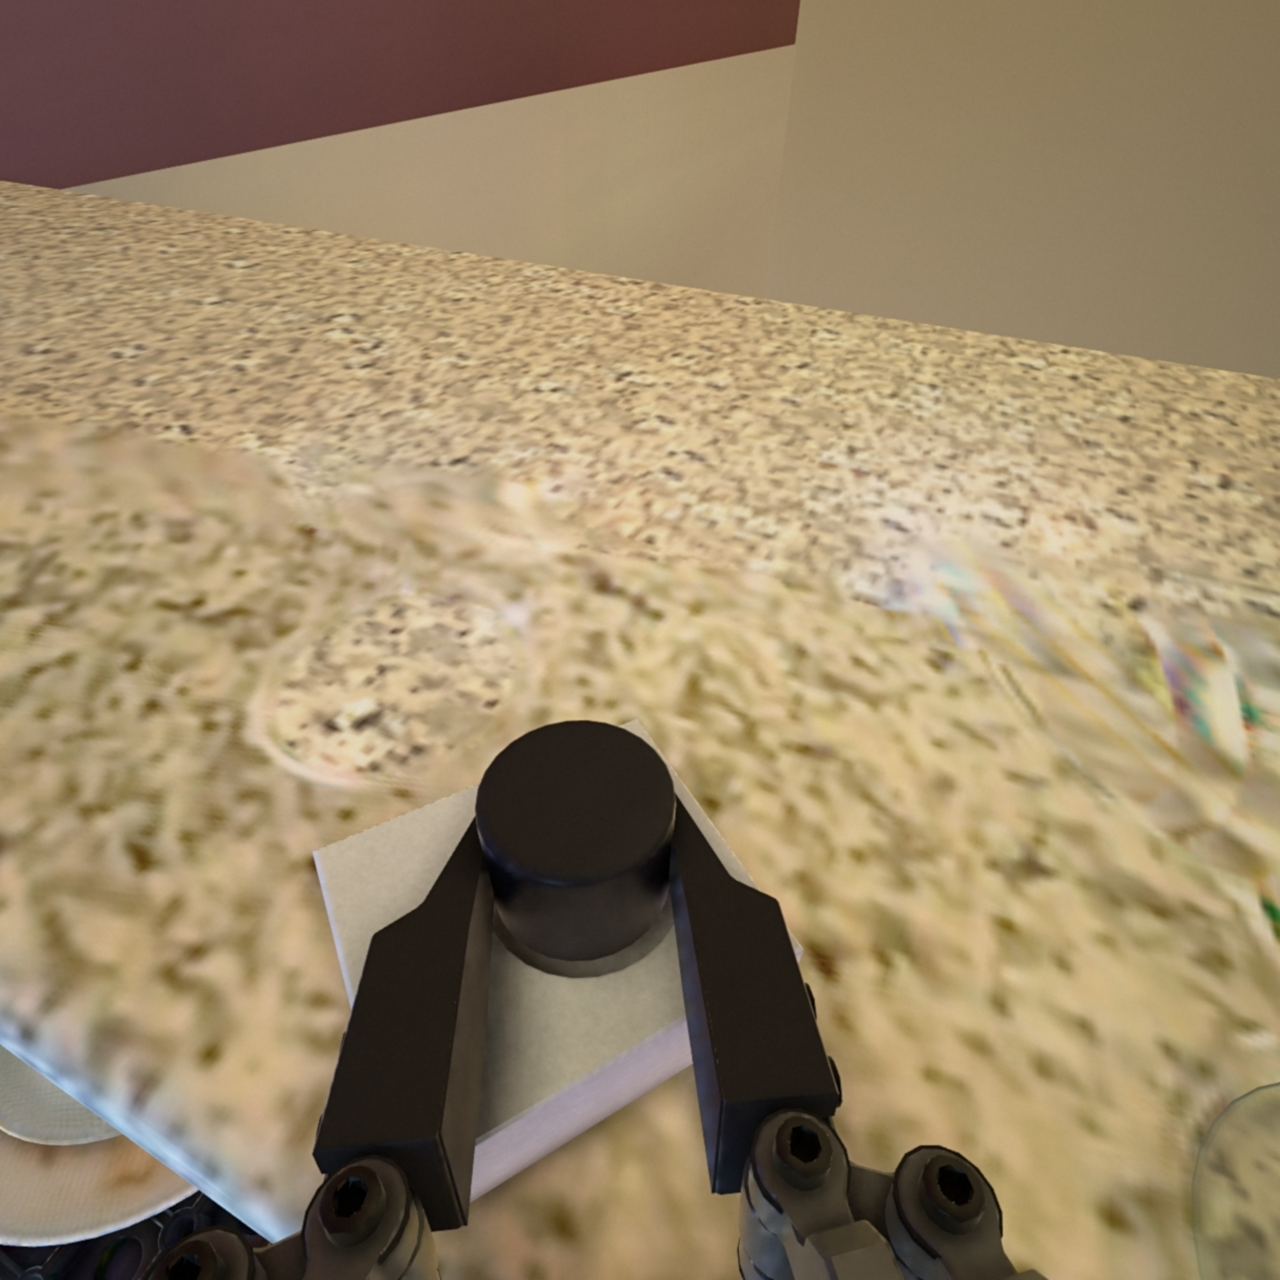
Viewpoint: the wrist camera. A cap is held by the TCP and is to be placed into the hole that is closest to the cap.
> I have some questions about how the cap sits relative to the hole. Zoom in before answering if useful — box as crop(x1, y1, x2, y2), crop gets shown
crop(410, 700, 780, 1070)
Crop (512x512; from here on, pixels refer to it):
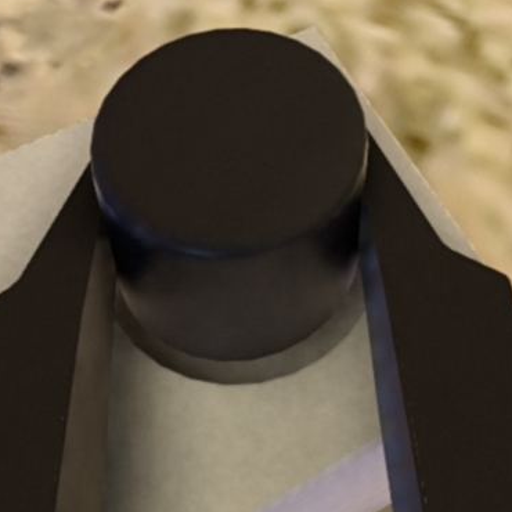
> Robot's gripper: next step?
It's lined up and straight, so push it straight in.
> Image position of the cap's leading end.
(237, 240)
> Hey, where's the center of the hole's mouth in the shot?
(241, 242)
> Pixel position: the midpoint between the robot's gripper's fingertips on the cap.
(233, 129)
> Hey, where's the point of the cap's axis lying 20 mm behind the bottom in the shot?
(230, 146)
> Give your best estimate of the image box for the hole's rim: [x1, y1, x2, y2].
[101, 127, 379, 384]
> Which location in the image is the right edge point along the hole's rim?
(379, 227)
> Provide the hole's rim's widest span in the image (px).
282 px
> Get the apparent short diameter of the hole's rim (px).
255 px
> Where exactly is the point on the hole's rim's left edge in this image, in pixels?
(100, 258)
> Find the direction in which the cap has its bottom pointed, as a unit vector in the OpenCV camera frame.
[-0.01, 0.75, 0.66]
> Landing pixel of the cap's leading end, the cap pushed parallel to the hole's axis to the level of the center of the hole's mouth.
(238, 243)
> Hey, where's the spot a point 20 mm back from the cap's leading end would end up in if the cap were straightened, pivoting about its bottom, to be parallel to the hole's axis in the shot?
(230, 149)
